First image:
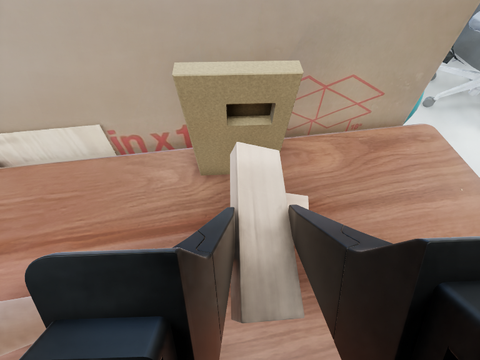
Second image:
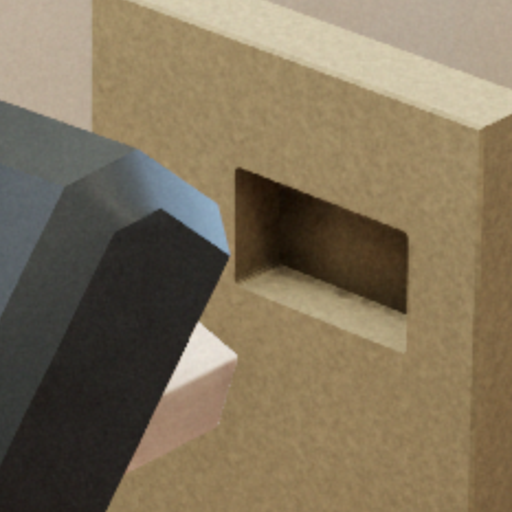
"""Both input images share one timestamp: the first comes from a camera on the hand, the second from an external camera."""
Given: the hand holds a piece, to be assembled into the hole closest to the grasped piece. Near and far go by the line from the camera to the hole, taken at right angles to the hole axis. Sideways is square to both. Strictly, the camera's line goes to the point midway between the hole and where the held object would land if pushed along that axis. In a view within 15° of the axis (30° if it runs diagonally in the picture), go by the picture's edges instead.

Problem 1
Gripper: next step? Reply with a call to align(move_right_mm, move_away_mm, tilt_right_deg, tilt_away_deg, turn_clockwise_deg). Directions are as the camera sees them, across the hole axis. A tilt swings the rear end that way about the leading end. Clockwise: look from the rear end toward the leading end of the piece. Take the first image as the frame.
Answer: align(0.2, 0.1, 2, -1, -19)

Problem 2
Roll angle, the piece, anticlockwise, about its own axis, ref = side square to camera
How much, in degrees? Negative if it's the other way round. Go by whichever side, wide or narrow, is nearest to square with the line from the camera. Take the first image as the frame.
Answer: -26

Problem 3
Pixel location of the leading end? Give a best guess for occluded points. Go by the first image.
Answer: x=254, y=152

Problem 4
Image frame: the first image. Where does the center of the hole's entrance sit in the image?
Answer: x=250, y=115

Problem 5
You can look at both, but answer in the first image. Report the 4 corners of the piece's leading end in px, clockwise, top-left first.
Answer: x=236, y=141, x=279, y=150, x=269, y=162, x=229, y=154

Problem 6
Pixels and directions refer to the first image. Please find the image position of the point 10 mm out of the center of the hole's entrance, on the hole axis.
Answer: x=251, y=124

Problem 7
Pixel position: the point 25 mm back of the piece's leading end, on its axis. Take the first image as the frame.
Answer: x=257, y=186

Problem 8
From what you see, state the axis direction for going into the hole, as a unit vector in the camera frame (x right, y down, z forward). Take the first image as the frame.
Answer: [-0.06, -0.86, 0.51]

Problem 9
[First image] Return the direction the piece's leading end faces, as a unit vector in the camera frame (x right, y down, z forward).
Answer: [-0.03, -0.87, 0.49]

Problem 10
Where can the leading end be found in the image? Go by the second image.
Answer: x=162, y=333

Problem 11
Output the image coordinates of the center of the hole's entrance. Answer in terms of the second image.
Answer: x=319, y=259

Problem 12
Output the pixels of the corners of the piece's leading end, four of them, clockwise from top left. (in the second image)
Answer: x=106, y=240, x=241, y=355, x=219, y=427, x=85, y=312

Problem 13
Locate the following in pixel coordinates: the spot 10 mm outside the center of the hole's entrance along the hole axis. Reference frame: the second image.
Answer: x=276, y=280

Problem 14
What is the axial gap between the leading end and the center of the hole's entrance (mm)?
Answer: 35.1

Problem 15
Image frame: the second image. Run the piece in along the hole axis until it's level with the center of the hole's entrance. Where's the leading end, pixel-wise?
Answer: x=318, y=258

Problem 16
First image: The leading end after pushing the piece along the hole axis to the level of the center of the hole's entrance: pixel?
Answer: x=250, y=114
